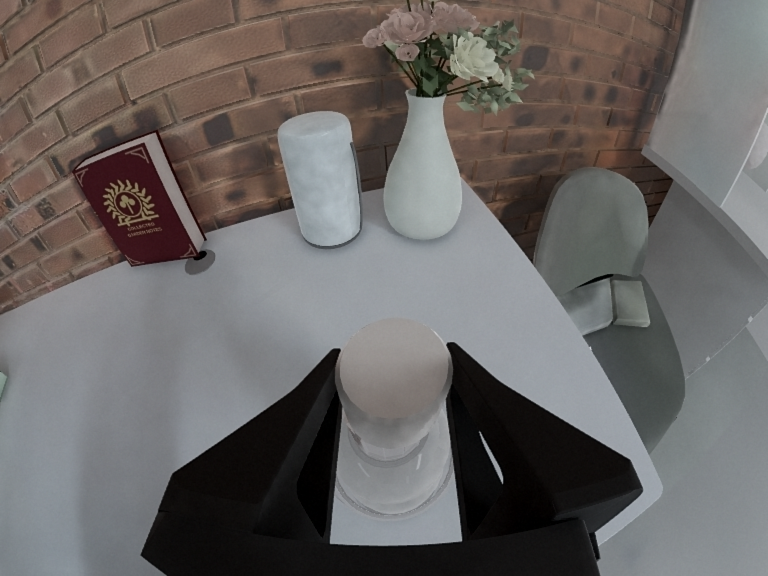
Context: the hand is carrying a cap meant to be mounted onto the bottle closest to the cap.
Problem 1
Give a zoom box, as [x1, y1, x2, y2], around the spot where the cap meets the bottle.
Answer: [310, 310, 480, 480]
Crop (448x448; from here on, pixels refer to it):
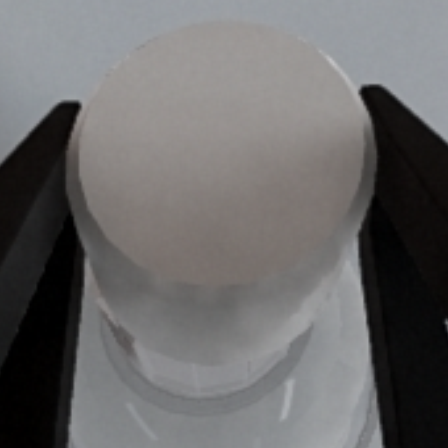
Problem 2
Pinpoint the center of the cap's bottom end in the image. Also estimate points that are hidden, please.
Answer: (219, 236)
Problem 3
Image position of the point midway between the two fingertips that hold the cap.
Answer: (220, 131)
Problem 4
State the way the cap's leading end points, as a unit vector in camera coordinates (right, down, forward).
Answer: [0.02, 0.64, 0.77]
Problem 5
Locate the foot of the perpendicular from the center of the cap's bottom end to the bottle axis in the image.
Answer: (199, 249)
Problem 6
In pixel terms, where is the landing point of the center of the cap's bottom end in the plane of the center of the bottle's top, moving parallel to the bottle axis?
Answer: (220, 242)
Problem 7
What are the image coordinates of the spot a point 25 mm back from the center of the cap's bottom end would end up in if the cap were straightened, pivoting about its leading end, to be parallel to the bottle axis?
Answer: (216, 162)
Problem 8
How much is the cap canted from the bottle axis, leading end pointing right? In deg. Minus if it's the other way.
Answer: -1
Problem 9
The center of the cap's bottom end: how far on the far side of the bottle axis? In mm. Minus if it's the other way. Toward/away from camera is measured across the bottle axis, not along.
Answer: 1.7
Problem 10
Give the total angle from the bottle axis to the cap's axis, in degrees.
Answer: 1 deg
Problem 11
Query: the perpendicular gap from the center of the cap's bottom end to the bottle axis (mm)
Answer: 3.4 mm
